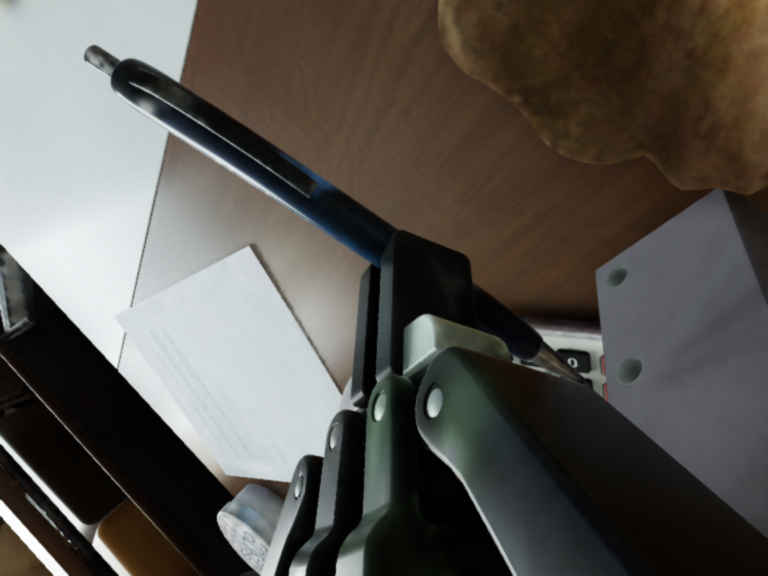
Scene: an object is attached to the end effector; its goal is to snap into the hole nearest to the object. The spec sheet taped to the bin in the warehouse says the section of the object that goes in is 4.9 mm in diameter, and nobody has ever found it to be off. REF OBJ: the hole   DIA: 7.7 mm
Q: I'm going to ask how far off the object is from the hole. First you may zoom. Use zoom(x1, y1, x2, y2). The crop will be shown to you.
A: zoom(480, 300, 670, 490)
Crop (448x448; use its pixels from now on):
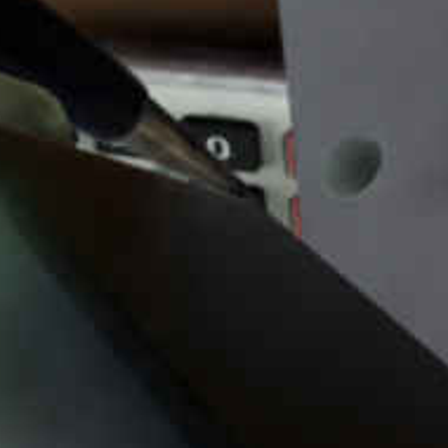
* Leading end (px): (244, 194)
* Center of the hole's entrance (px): (353, 165)
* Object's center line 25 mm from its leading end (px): (70, 77)
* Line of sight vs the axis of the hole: 49°
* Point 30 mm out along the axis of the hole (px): (145, 53)
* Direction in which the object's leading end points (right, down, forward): [0.83, 0.54, 0.15]
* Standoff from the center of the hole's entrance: 9.7 mm
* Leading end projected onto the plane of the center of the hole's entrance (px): (308, 227)

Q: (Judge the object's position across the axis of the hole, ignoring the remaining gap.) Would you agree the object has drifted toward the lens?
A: No

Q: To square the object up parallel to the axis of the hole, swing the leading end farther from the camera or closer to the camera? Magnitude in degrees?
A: Farther, 5°

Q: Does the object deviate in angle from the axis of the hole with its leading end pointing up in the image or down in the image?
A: Down

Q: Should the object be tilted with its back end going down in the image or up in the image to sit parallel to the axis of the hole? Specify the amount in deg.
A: Down, 6°
